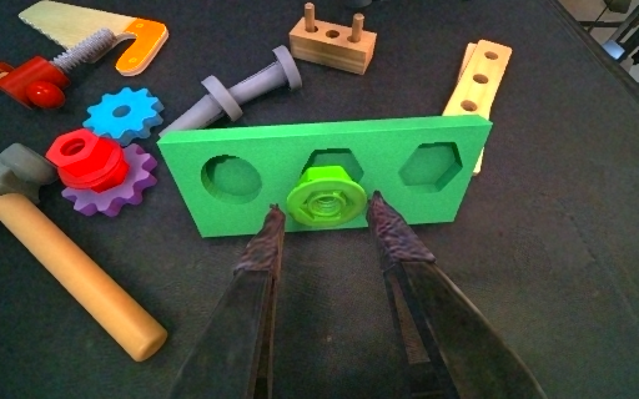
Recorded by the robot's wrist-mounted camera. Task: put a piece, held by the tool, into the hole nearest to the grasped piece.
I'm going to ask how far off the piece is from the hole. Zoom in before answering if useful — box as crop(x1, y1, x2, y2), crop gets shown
crop(240, 90, 400, 250)
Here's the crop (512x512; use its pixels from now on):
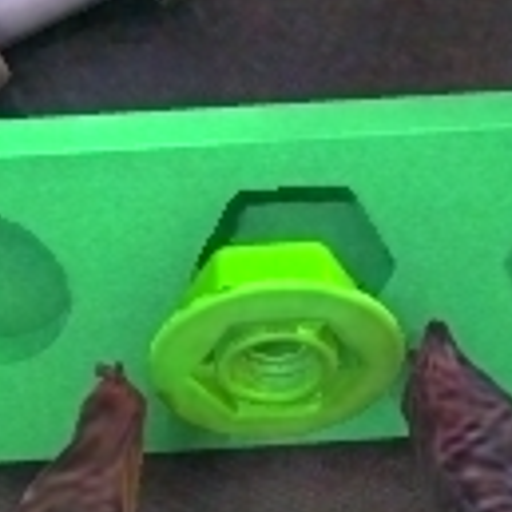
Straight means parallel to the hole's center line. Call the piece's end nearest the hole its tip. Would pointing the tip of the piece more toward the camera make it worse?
Yes
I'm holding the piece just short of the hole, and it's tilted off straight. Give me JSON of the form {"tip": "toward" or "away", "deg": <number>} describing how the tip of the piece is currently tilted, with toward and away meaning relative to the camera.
{"tip": "toward", "deg": 14.1}
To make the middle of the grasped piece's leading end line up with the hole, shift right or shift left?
Right
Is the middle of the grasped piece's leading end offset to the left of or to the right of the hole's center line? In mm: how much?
4.0 mm left
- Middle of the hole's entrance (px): [292, 273]
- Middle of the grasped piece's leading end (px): [269, 303]
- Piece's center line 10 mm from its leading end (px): [275, 358]
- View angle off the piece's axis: 48.6°
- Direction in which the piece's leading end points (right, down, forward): [-0.07, -0.78, 0.62]
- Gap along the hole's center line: 7.6 mm
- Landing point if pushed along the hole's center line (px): [266, 275]
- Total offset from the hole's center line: 4.0 mm
